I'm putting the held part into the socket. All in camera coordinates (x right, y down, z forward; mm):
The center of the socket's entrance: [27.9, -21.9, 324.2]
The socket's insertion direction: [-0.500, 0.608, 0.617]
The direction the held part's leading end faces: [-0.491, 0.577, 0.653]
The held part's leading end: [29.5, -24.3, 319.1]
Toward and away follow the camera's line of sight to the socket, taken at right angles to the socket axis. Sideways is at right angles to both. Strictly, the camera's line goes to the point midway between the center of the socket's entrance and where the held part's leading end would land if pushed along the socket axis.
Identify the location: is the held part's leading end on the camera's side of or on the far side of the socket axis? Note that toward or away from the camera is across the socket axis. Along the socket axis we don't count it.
camera's side
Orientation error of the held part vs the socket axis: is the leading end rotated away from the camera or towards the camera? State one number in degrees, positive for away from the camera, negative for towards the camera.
3
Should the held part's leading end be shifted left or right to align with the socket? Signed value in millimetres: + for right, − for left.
0
